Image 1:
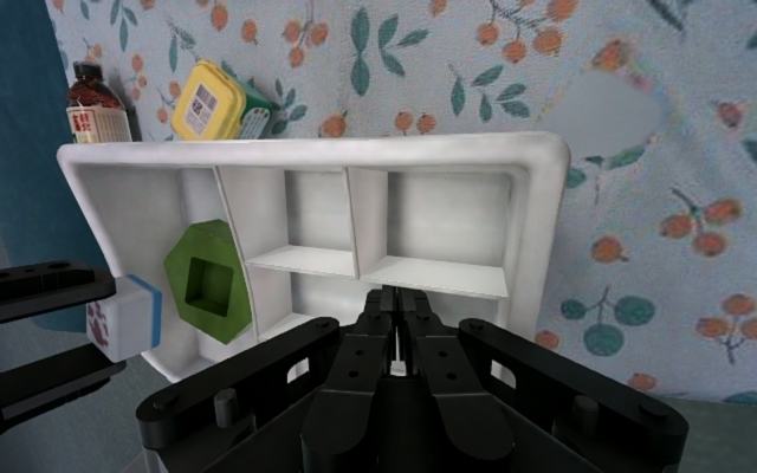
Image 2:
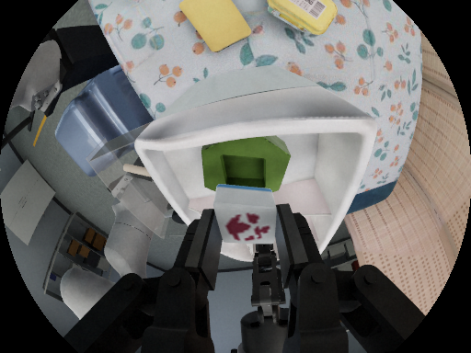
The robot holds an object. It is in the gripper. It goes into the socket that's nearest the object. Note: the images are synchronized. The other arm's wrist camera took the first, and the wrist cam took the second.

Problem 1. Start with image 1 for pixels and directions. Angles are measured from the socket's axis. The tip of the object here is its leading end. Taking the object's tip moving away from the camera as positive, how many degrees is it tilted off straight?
-10°
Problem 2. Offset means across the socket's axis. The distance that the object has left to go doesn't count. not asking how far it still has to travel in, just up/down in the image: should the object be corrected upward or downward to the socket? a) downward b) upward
a
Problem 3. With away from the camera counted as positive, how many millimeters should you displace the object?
-2.8 mm
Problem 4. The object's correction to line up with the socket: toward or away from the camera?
Toward
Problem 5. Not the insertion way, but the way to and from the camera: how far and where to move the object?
2.8 mm closer to the camera
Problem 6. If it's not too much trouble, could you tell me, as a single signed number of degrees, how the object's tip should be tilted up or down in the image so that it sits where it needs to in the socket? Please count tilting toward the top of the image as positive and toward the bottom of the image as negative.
+7°
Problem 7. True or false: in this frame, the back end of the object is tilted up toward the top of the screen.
True
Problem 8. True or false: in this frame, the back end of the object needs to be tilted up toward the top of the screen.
False
